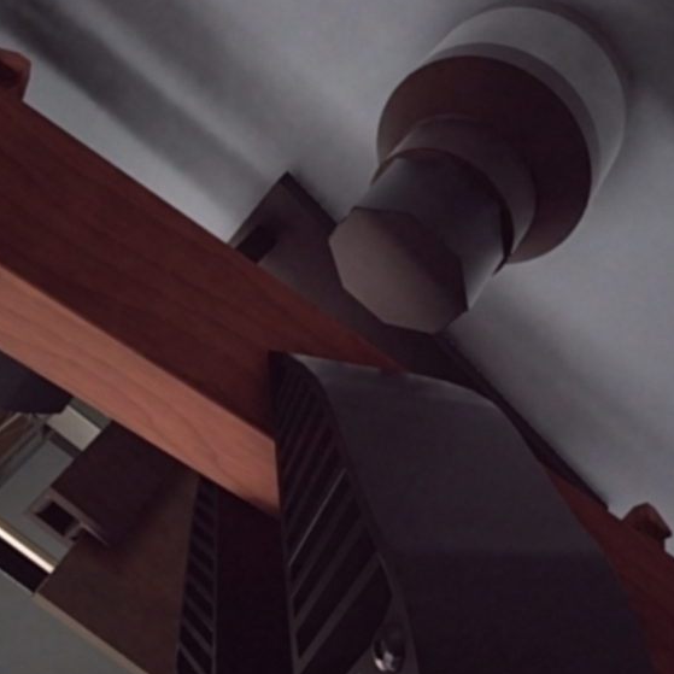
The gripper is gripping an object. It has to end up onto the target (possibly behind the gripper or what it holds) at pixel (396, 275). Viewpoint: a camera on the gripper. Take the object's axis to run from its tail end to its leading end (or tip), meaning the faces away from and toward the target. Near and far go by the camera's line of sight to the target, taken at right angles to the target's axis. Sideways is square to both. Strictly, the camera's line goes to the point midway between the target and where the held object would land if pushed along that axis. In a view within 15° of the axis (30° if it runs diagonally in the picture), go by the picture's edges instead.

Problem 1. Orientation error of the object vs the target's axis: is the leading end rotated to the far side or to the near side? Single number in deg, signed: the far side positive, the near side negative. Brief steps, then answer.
If it were straight, the object would be seen about 54° from end-on
It's seen about 44° from end-on
Its tail end leans 54 - 44 = 10° to the near side, so its leading end points to the far side
So: 10
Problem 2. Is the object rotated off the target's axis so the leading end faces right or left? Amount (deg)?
8° left
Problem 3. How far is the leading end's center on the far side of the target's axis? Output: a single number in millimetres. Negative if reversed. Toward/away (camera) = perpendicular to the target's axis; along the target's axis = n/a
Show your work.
Leading end at (369, 311), target at (396, 275)
Gap along the axis ≈ 12.3 mm
Pushed straight on, it lands at (400, 270)
Its miss has a component of 6.0 px to the near side
Scale that way ≈ 3.33 px/mm
Offset = 6.0 / 3.33 = 1.8 mm
So: -1.8
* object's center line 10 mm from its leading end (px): (352, 346)
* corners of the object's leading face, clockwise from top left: (17, 47), (659, 506), (639, 513), (15, 71)
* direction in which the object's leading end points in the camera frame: [0.34, -0.70, 0.63]
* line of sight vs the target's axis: 50°
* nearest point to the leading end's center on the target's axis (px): (365, 315)
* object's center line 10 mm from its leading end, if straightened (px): (342, 347)
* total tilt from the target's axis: 13°
